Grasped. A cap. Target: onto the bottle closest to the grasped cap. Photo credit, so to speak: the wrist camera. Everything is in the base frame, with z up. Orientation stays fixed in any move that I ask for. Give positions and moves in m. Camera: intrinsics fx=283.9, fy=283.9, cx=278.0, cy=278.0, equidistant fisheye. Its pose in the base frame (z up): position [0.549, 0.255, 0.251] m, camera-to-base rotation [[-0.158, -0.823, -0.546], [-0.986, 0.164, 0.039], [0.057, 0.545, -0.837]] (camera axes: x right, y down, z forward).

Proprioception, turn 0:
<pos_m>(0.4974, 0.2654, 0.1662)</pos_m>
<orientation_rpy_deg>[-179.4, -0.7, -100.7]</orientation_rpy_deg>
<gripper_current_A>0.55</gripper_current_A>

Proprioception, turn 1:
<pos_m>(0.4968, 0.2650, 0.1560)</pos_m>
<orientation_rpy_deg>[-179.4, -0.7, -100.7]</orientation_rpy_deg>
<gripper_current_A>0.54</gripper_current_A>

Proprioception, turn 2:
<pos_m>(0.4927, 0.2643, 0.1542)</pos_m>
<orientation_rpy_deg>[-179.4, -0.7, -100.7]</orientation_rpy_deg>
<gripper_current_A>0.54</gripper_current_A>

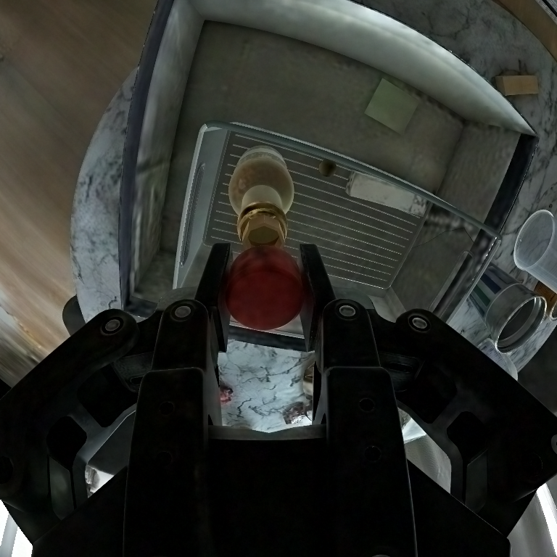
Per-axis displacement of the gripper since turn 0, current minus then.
(-0.0047, -0.0011, -0.0120)

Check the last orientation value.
[-179.4, -0.7, -100.7]

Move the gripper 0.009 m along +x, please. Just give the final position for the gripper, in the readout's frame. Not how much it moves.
(0.5017, 0.2643, 0.1542)
